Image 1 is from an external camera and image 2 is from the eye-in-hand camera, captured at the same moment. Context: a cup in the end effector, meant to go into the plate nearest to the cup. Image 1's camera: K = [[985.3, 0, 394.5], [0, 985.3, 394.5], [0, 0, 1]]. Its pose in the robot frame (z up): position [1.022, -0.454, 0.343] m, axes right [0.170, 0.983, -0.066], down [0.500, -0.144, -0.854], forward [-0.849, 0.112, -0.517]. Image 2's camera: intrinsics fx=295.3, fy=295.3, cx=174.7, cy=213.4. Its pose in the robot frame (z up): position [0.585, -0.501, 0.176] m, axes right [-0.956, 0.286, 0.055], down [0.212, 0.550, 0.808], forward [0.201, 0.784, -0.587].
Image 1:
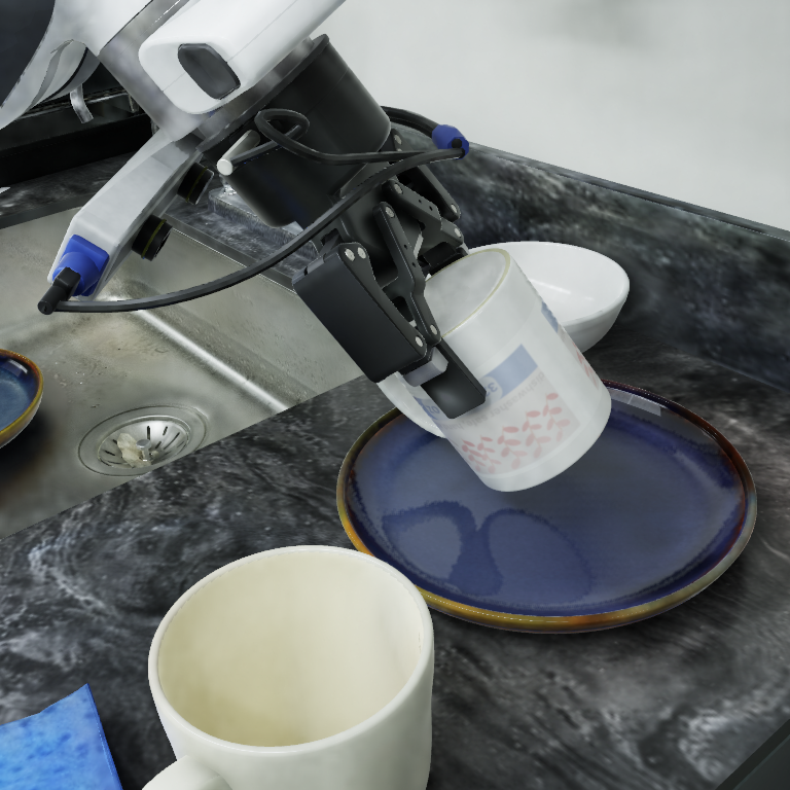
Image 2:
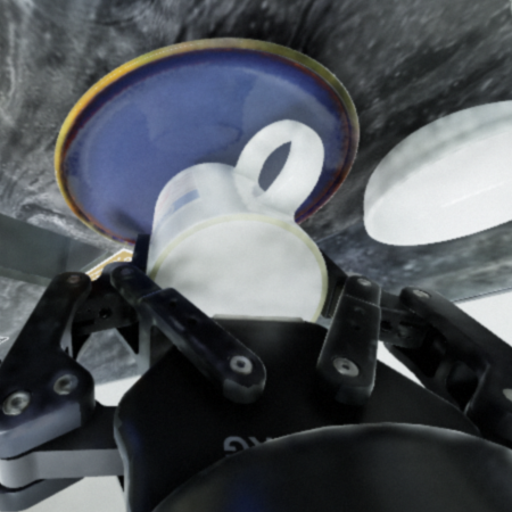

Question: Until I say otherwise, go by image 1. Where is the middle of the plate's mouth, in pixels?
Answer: (540, 475)
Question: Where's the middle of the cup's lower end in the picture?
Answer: (544, 435)
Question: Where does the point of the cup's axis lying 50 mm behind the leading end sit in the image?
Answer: (491, 367)
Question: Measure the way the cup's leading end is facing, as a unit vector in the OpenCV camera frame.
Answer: [0.59, 0.71, 0.39]
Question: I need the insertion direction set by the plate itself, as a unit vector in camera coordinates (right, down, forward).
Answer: [0.07, 0.85, 0.52]
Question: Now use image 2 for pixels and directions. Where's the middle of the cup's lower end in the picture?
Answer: (209, 216)
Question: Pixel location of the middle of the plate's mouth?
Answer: (204, 190)
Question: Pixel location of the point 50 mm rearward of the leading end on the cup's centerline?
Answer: (220, 249)
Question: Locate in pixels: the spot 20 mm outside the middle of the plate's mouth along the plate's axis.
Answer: (207, 210)
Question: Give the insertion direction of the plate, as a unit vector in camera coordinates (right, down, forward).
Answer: [-0.06, -0.81, 0.59]
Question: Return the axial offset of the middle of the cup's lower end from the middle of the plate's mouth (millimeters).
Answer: 24.8 mm
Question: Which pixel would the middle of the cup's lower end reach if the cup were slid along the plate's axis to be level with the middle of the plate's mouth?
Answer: (205, 191)
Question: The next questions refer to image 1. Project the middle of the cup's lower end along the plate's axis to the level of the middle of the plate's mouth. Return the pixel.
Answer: (543, 473)
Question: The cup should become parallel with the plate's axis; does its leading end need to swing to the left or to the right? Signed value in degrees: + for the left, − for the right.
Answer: 32.3
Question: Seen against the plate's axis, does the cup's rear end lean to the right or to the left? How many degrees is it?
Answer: left, 32.3°
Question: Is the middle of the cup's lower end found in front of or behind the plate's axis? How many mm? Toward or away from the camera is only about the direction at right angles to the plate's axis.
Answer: behind, 1.3 mm
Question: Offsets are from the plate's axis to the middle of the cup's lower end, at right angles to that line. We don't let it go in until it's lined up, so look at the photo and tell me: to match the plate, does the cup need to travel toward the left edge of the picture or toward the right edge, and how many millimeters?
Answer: Toward the left edge, 1.5 mm
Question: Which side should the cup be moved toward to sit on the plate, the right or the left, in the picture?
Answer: left
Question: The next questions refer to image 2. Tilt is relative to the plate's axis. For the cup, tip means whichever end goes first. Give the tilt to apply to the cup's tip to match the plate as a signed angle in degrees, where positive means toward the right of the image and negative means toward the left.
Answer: +3.8°
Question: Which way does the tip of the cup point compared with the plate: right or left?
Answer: Left
